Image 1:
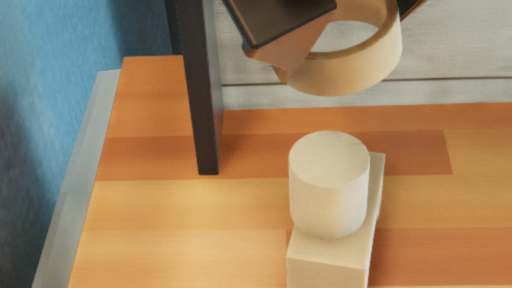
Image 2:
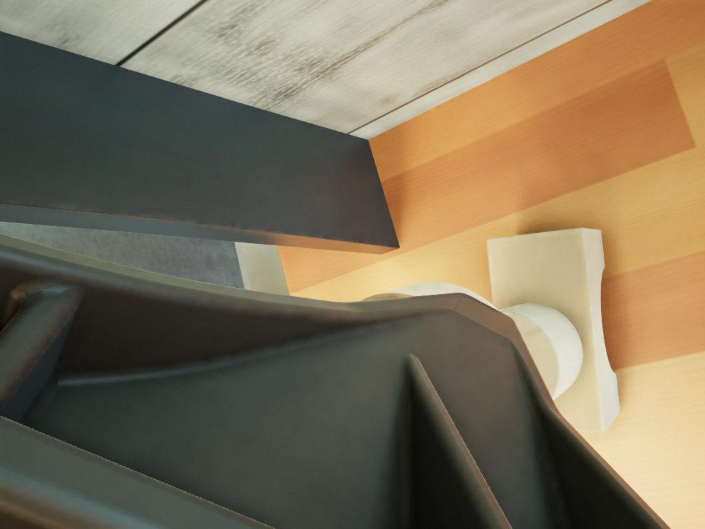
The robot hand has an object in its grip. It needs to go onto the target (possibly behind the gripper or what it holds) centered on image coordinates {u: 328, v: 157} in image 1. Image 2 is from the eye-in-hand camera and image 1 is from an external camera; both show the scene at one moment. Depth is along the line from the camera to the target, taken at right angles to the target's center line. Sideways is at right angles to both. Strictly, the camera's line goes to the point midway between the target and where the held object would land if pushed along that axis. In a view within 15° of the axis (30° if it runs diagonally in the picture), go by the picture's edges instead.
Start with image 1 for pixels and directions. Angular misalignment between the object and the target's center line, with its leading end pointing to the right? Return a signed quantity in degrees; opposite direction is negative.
8.8
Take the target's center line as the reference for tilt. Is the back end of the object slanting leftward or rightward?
It slants leftward.
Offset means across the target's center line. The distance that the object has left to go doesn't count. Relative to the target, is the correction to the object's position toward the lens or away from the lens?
Toward the lens
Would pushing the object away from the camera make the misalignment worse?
Yes
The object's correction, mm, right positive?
-2.4 mm
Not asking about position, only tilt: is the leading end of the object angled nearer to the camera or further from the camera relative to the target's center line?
further
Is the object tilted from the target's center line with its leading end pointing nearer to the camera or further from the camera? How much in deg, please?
3.1 degrees further
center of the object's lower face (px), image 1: (338, 53)
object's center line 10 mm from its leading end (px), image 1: (334, 29)
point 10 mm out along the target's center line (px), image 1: (329, 136)
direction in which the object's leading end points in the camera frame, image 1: [0.21, 0.68, 0.70]
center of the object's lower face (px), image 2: (443, 379)
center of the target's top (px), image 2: (503, 365)
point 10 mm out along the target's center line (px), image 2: (490, 372)
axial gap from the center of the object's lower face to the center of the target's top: 42.8 mm
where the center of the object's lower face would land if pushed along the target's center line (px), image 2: (508, 349)
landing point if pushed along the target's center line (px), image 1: (335, 149)
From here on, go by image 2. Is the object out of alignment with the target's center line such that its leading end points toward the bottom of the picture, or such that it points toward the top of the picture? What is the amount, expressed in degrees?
0.7 degrees up
